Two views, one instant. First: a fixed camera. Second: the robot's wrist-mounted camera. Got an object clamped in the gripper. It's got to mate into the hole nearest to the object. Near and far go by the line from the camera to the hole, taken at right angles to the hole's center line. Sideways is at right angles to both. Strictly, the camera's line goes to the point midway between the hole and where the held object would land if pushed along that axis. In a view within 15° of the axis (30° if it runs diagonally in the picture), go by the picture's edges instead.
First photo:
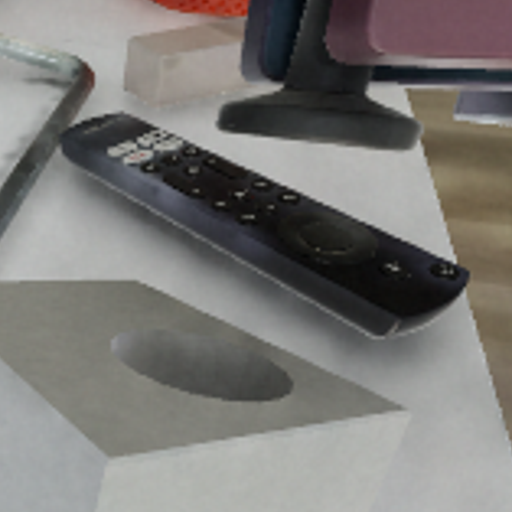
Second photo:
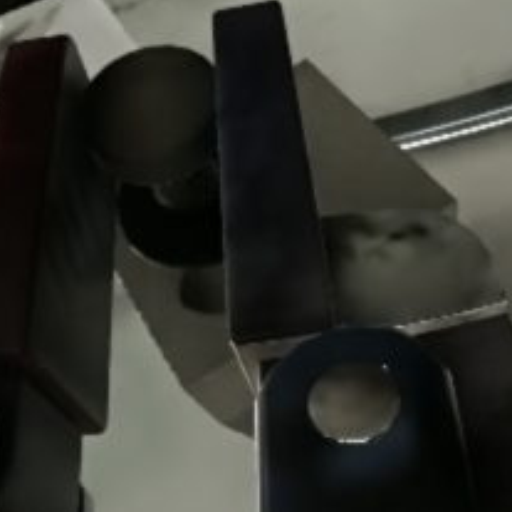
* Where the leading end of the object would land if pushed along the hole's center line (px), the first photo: [240, 359]

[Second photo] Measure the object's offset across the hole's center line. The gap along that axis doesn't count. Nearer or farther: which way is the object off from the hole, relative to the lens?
Nearer

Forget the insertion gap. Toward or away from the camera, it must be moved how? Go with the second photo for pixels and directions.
Away from the camera
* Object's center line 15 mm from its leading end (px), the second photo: [165, 136]
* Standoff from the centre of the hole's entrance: 26 mm
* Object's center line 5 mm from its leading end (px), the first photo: [322, 93]
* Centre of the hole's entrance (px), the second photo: [222, 253]
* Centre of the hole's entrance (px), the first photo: [198, 360]
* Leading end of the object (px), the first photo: [308, 142]
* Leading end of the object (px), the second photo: [197, 204]

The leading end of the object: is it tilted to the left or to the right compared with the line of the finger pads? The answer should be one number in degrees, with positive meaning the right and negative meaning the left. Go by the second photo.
3
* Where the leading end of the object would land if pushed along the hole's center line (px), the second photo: [239, 284]

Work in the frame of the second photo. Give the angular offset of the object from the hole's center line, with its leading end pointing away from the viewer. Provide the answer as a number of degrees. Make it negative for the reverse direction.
0

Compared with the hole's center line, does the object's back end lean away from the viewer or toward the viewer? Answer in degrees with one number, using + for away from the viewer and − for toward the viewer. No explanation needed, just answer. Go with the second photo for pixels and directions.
0

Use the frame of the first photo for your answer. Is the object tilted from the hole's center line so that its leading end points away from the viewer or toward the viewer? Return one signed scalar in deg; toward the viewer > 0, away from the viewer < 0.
0
